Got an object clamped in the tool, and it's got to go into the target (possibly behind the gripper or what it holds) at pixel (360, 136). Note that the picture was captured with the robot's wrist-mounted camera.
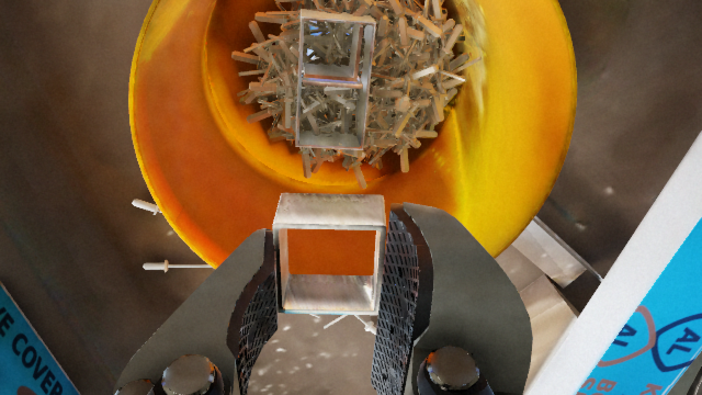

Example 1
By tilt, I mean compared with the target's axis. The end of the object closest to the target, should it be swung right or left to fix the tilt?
It should be swung left.
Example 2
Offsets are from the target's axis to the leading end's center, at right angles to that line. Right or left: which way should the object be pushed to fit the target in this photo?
It should be pushed to the right.
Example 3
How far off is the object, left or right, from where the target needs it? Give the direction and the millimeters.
12.6 mm left
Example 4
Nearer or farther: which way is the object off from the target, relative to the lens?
Farther
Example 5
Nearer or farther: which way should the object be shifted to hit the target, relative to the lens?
Nearer
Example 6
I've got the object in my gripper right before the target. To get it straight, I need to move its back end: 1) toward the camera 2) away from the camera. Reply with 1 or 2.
1
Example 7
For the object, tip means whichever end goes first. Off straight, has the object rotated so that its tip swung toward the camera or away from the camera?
Toward the camera
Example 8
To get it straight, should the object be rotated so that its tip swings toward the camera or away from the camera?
Away from the camera
